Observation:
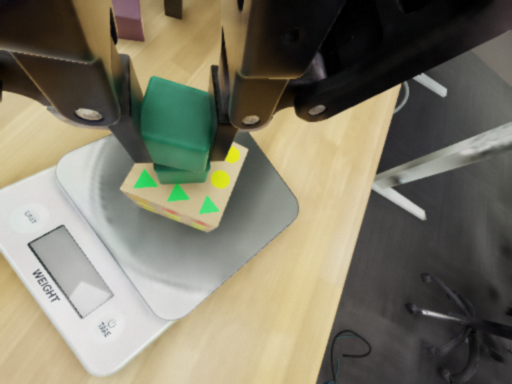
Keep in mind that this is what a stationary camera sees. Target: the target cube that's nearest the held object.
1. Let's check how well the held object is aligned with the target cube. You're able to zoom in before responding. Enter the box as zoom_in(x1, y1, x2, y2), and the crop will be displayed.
zoom_in(120, 80, 250, 210)
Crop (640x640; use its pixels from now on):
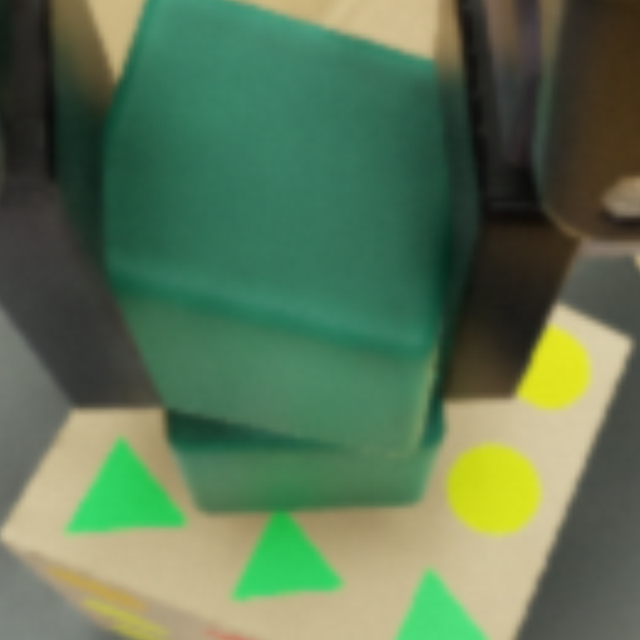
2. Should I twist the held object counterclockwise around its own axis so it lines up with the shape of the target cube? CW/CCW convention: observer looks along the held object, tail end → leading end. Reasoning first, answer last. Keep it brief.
Across its leading end, its midline runs from [163, 280] to [438, 345]
Matched to the target cube, that would run from [159, 314] to [440, 314]
So it's rolled about 16° clockwise
So: yes
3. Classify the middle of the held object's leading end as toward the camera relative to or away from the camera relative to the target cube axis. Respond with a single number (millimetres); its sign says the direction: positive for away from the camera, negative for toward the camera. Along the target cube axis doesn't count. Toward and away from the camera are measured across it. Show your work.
Leading end at [305, 314], target cube at [304, 316]
Gap along the axis ≈ 0.5 mm
Pushed straight on, it lands at [305, 316]
Its miss has a component of 0.4 px away from the camera
Scale that way ≈ 9.55 px/mm
Offset = 0.4 / 9.55 = 0.0 mm
So: 0.0
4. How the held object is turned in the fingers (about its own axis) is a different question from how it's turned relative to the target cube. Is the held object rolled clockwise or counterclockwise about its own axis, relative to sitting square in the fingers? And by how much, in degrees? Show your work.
Across its leading end, its midline runs from [163, 280] to [438, 345]
Square in the fingers, that would run from [159, 314] to [440, 313]
So it's rolled about 16° clockwise
So: 16° clockwise
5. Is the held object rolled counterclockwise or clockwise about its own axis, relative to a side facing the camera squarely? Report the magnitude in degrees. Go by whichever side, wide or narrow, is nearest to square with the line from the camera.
17° clockwise
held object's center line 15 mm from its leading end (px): [297, 232]
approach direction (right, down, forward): [-0.32, 0.23, 0.92]
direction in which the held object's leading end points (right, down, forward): [-0.28, 0.24, 0.93]
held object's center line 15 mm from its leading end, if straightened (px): [304, 234]
